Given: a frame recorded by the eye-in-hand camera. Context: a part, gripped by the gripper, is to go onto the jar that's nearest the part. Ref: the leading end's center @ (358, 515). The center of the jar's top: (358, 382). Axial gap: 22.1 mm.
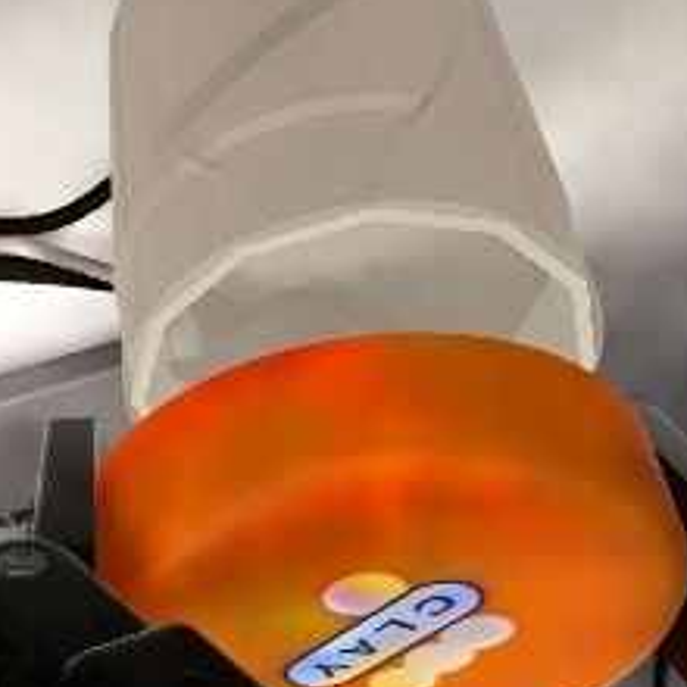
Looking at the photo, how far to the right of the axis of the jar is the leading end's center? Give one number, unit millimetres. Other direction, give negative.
-3.4
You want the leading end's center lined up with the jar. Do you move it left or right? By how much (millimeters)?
right, 3.4 mm
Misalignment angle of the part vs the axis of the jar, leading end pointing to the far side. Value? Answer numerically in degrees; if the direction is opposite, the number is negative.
-1
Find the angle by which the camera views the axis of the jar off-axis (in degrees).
50°
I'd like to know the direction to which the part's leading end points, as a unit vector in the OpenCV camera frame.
[-0.01, -0.78, 0.63]
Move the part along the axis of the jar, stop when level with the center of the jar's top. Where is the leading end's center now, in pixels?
(334, 387)
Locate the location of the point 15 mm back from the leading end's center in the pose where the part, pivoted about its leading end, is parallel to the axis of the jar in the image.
(376, 616)
